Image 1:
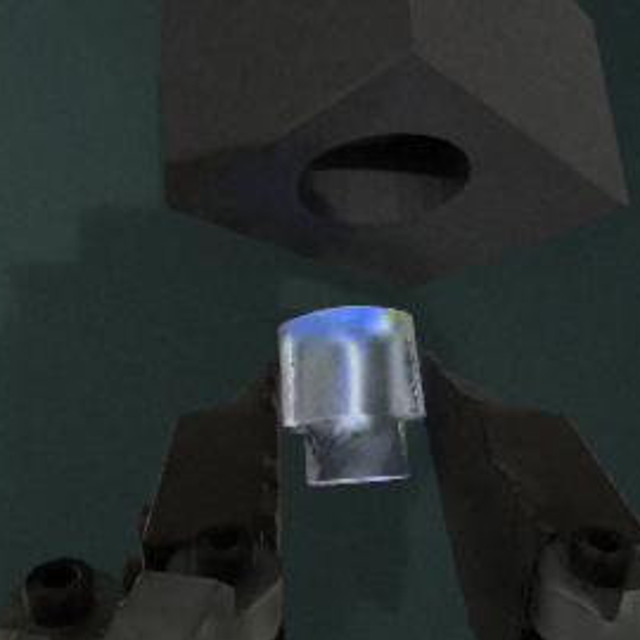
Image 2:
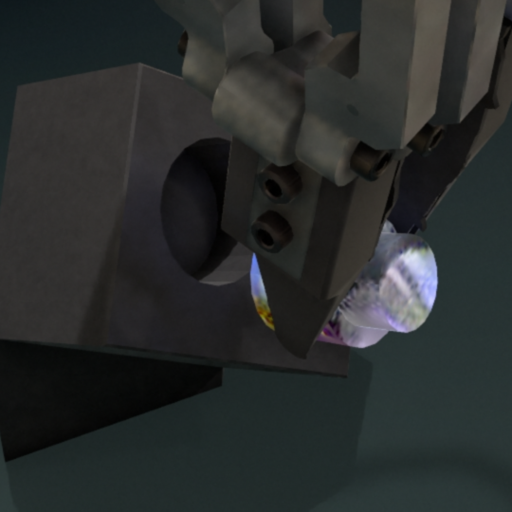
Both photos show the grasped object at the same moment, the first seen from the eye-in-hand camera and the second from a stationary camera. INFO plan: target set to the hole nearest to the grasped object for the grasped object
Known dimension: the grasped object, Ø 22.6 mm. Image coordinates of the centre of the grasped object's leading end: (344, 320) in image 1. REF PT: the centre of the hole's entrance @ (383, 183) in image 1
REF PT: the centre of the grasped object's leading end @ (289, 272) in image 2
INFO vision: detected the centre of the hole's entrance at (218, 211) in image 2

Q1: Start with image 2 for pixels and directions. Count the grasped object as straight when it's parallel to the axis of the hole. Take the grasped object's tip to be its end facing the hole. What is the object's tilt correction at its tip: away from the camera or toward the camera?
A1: The tip needs 2.9° away from the camera.
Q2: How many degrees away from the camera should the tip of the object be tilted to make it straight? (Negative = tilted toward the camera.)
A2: 2.9°
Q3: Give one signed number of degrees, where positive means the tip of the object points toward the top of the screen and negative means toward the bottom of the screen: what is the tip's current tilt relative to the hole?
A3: 3.8
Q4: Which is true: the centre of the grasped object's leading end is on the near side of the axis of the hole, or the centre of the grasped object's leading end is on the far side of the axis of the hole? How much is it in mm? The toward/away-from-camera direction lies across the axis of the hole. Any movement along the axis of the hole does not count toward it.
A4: Near side, 1.0 mm
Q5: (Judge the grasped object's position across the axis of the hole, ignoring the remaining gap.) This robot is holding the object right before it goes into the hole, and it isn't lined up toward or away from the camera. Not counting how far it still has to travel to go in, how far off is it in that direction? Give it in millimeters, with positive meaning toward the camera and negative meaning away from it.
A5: +1.0 mm
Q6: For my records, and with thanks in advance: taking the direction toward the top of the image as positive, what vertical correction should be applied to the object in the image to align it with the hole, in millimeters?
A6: +11.4 mm
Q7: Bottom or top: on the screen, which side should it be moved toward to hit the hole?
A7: top
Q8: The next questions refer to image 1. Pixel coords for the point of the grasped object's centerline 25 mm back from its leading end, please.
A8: (358, 473)
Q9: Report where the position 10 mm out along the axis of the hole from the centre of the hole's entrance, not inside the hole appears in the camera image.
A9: (389, 240)
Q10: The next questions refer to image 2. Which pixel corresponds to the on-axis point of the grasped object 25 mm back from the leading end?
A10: (404, 282)
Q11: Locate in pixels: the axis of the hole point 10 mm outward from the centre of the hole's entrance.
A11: (255, 209)
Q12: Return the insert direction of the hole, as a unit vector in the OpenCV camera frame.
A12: [-0.73, 0.02, 0.69]
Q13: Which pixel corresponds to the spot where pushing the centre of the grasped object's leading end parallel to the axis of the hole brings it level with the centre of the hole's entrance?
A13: (215, 272)
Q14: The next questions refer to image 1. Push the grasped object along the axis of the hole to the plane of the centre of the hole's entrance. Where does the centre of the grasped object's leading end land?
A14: (335, 212)
